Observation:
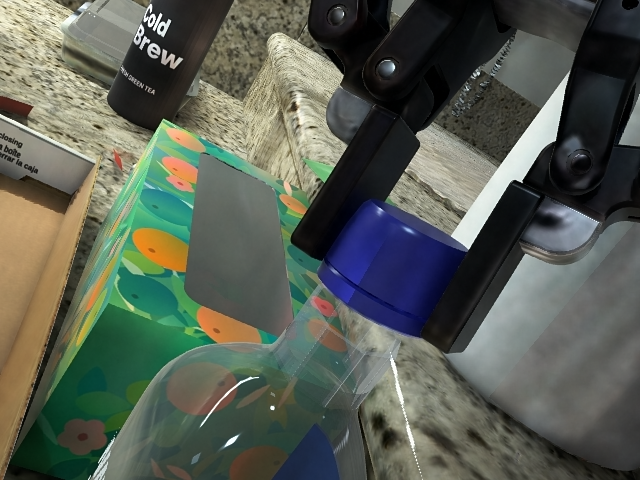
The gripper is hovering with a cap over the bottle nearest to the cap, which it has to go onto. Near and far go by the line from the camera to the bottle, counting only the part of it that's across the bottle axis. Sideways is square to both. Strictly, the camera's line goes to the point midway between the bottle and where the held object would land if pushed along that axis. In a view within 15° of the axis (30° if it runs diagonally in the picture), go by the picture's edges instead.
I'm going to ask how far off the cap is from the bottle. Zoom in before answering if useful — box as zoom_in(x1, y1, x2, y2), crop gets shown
zoom_in(250, 170, 490, 410)
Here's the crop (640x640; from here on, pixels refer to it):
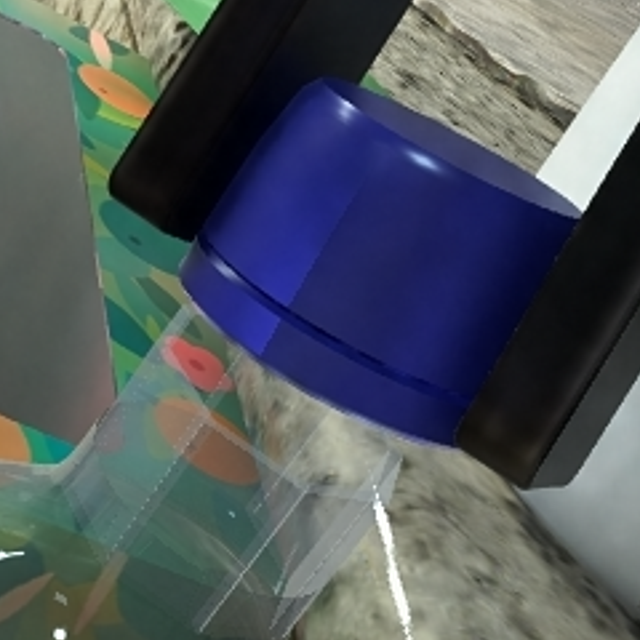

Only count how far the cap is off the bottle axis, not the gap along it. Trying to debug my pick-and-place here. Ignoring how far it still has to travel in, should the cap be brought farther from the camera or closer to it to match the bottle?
Closer

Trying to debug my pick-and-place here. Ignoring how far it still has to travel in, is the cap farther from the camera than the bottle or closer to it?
Farther

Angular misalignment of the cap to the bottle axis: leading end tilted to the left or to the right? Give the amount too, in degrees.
7.3° right

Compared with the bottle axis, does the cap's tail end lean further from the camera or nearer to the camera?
Further

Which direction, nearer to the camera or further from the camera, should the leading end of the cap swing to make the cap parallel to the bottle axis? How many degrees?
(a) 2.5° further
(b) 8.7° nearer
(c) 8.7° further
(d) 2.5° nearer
c

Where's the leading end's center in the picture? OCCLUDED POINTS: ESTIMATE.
(334,359)

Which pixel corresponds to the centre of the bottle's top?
(283,400)

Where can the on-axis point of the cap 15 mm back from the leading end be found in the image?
(415,211)

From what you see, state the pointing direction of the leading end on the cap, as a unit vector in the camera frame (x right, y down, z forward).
[-0.45, 0.87, 0.20]

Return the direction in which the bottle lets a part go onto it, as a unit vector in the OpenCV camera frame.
[-0.51, 0.78, 0.36]

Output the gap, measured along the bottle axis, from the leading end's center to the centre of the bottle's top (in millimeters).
5.3

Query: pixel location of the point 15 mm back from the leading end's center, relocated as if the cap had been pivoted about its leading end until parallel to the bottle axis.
(430,227)

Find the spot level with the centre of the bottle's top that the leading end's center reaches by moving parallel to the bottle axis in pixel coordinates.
(301,403)

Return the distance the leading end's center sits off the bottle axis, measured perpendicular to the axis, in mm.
2.3
